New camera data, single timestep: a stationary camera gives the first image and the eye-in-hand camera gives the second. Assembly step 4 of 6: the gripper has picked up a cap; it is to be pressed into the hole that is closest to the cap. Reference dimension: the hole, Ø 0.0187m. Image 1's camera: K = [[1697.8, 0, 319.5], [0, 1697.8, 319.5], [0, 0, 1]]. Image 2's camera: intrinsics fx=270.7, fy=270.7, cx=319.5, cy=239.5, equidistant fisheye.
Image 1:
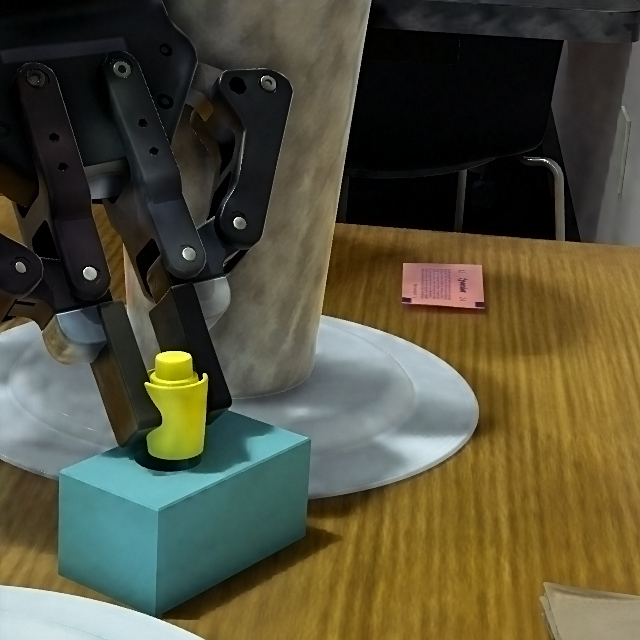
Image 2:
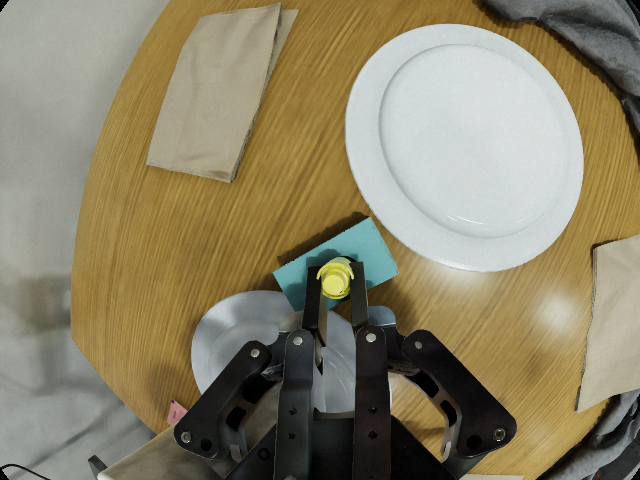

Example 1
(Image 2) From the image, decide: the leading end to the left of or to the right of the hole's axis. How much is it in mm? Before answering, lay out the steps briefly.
Leading end at [340, 270], hole at [344, 272]
Gap along the axis ≈ 2.8 mm
Pushed straight in, it lands at [341, 269]
Its miss has a component of 2.9 px left
Scale that way ≈ 1.75 px/mm
Offset = 2.9 / 1.75 = 1.7 mm
=> 1.7 mm left

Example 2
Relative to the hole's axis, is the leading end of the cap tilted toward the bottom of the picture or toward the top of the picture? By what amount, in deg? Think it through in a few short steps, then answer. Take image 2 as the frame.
Leading end at [340, 270]
20 mm back along its center line: [335, 280]
If it were straight, that would be at [333, 278]
The difference has a component of 1.7 px toward the bottom of the picture
At about 2.0 px/mm, that's 1.7 / 2.0 = 0.8 mm
Its tail end leans asin(0.8 / 20) = 2° that way, so its leading end points toward the top of the picture
=> 2 degrees up

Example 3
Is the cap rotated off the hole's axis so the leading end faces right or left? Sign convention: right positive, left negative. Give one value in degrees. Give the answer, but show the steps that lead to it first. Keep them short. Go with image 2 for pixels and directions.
Leading end at [340, 270]
20 mm back along its center line: [335, 280]
If it were straight, that would be at [333, 278]
The difference has a component of 1.6 px right
At about 2.04 px/mm, that's 1.6 / 2.04 = 0.8 mm
Its tail end leans asin(0.8 / 20) = 2° that way, so its leading end points left
=> -2

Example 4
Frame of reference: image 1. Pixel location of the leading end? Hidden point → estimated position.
[175, 449]

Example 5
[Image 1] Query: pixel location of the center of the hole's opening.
[167, 457]

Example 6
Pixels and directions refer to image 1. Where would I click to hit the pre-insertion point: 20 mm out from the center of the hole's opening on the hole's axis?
[170, 390]

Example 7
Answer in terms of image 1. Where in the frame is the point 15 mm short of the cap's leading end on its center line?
[174, 398]

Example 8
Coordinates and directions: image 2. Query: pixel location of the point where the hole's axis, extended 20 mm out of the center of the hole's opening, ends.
[338, 280]

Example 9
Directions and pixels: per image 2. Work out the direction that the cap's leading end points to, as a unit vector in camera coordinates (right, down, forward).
[0.20, -0.14, 0.97]

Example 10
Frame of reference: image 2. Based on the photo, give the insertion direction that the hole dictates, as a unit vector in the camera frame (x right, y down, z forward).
[0.23, -0.09, 0.97]

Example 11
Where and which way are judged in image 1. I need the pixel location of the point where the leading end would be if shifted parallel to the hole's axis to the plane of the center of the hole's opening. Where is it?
[175, 459]
